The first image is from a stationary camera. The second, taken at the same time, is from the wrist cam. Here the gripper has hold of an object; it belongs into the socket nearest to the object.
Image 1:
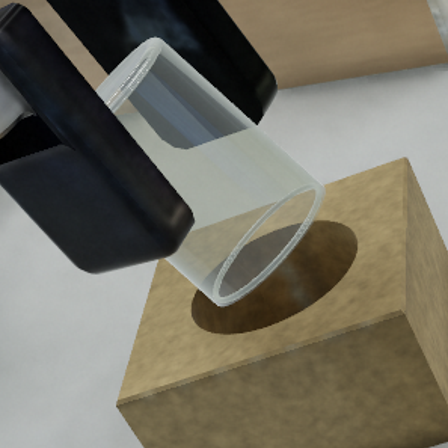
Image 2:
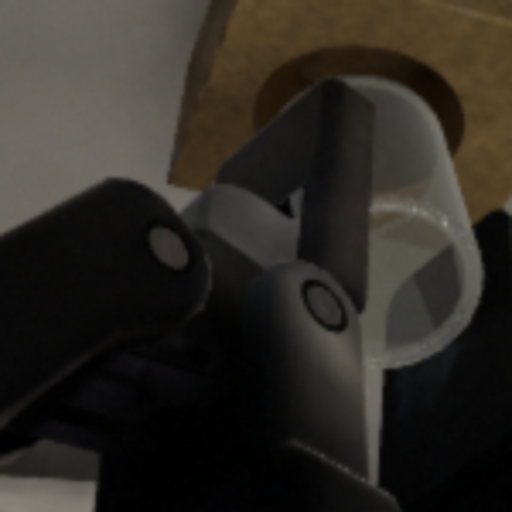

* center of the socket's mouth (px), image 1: [273, 275]
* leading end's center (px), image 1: [269, 244]
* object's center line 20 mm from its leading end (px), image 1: [167, 153]
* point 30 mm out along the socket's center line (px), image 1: [182, 104]
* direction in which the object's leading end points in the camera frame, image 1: [0.69, 0.60, 0.42]
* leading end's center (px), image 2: [354, 158]
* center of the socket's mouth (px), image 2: [358, 122]
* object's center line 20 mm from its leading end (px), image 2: [372, 235]
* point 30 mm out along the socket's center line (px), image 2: [345, 304]
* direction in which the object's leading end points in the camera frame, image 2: [-0.11, -0.41, 0.91]
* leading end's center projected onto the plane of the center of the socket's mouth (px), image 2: [356, 130]
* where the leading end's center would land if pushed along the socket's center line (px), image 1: [283, 271]

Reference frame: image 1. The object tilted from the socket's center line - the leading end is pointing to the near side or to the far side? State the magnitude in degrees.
near side, 10 degrees

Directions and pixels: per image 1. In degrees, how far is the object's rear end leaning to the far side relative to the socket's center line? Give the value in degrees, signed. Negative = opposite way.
10

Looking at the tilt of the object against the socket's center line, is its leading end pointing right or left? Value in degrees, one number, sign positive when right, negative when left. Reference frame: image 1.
20

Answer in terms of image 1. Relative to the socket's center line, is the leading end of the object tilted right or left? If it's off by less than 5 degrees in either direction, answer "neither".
right
